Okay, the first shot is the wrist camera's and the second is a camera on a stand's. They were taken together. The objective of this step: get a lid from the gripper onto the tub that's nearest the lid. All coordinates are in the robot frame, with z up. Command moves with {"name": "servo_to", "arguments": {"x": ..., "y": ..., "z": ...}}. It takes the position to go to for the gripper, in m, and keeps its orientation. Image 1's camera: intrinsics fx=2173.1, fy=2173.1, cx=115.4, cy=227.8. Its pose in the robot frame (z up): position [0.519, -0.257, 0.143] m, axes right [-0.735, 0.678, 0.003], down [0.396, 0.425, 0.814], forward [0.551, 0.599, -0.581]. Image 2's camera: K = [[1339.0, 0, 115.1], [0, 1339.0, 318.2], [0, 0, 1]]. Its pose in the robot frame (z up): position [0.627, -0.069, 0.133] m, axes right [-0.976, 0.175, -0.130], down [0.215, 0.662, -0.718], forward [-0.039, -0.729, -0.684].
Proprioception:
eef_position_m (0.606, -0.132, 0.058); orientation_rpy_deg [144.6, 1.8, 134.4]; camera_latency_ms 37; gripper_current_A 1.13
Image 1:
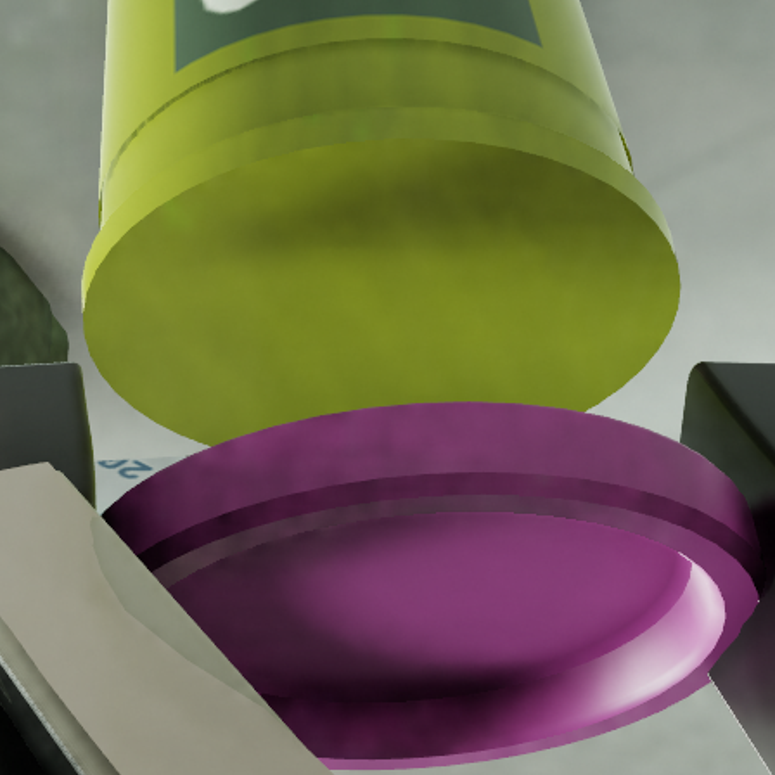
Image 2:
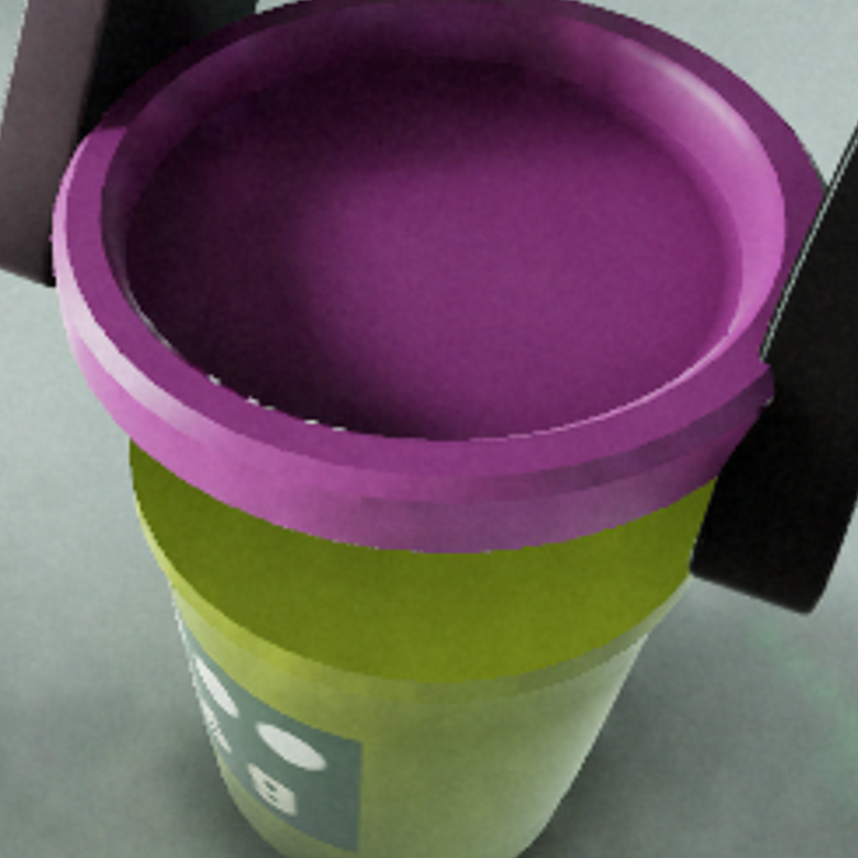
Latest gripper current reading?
1.13 A
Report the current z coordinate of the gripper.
0.058 m
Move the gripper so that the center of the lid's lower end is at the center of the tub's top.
{"name": "servo_to", "arguments": {"x": 0.605, "y": -0.134, "z": 0.038}}
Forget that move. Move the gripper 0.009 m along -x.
{"name": "servo_to", "arguments": {"x": 0.597, "y": -0.132, "z": 0.058}}
